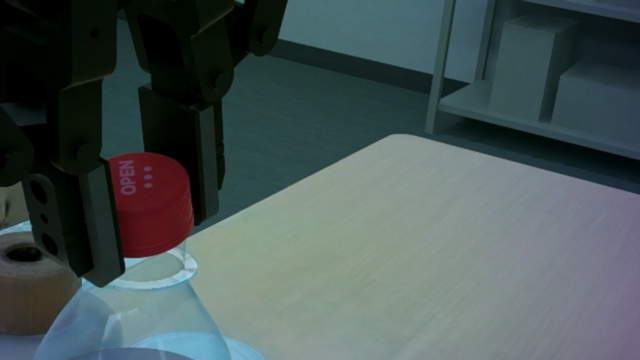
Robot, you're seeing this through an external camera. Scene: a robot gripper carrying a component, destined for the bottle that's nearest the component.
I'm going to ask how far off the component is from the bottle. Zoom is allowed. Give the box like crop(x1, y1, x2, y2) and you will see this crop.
crop(10, 110, 260, 360)
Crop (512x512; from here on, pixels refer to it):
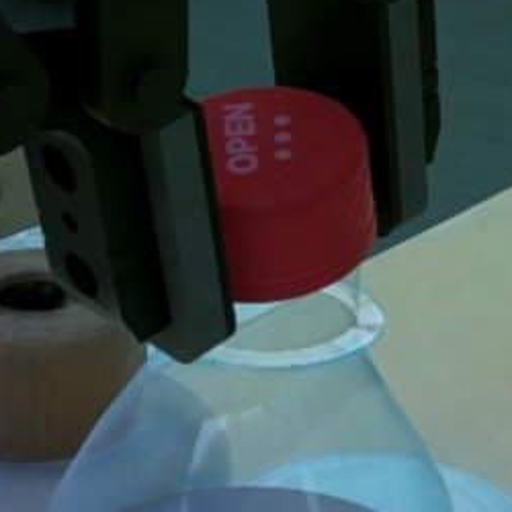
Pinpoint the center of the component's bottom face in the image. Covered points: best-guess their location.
(266, 234)
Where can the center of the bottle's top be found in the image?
(264, 309)
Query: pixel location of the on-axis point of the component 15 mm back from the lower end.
(255, 142)
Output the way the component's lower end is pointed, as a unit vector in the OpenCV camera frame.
[-0.01, 0.82, 0.57]
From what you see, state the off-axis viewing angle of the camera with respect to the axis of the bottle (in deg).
64 deg
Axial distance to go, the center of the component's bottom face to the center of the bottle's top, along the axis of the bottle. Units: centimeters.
1.01 cm
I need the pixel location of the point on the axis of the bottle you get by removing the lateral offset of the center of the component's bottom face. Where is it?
(268, 239)
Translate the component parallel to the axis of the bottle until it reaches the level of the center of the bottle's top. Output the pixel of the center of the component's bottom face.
(263, 303)
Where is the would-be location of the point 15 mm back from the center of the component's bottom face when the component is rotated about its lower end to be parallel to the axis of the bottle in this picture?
(272, 129)
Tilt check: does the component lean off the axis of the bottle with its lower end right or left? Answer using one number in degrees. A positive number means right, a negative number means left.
7
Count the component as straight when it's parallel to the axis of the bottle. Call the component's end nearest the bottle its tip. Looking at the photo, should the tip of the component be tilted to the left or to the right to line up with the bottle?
To the left.
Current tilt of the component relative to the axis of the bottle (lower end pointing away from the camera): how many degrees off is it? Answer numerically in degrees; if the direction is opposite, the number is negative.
13
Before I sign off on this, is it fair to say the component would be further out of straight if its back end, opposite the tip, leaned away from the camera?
No
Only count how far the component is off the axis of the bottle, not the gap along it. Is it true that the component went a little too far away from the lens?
Yes
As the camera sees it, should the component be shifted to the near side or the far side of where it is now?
the near side
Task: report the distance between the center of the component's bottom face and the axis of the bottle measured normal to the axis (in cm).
0.16 cm
